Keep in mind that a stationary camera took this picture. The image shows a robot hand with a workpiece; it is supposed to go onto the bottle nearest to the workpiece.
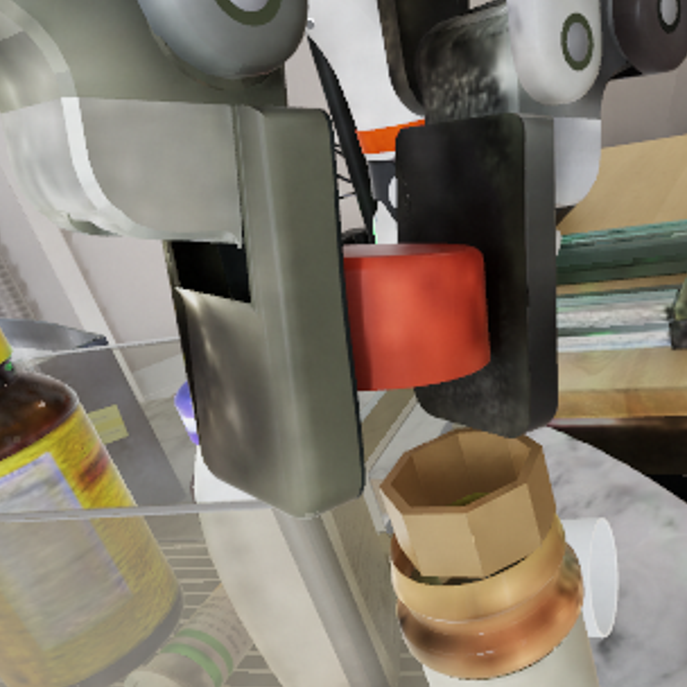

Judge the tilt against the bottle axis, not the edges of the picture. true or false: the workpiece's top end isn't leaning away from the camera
false
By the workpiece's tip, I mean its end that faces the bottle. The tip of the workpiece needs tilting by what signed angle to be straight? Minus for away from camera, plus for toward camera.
-9°
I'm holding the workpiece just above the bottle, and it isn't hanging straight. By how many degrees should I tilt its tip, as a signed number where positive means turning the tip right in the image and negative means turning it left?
13°
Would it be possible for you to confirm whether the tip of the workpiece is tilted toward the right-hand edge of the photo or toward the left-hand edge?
It is tilted toward the left-hand edge.
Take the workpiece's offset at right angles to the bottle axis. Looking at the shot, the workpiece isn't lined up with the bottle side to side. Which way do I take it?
Right
